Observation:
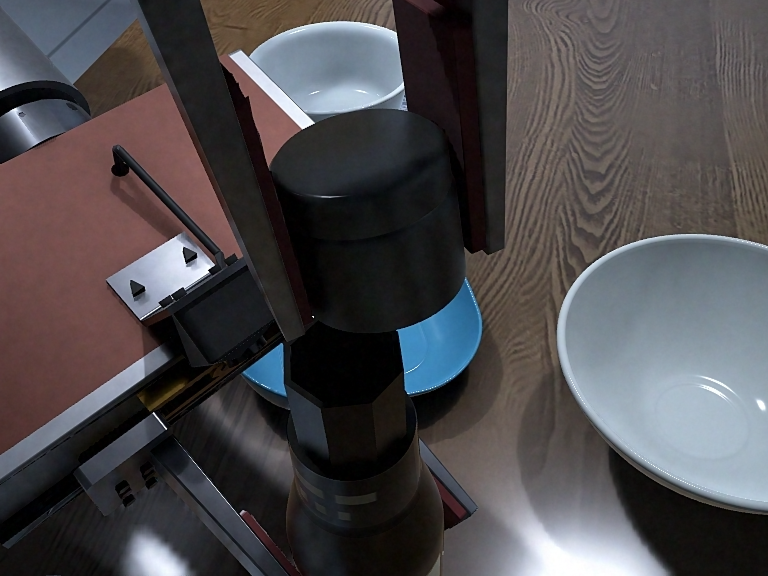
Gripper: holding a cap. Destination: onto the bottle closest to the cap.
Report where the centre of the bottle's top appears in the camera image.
(342, 356)
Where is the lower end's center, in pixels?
(383, 275)
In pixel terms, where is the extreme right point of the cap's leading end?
(465, 259)
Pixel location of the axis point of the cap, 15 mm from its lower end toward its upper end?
(368, 208)
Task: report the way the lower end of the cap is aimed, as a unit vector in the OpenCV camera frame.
[0.17, 0.76, 0.63]
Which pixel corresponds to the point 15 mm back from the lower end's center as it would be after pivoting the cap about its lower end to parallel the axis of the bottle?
(379, 214)
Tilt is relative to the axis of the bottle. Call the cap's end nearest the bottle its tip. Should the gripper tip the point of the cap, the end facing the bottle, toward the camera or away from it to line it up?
Away from it
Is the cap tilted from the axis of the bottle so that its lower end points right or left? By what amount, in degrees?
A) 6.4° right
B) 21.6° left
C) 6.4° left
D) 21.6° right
A
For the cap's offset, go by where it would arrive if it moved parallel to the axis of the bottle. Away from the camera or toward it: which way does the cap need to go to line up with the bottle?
toward
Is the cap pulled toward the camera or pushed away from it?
pushed
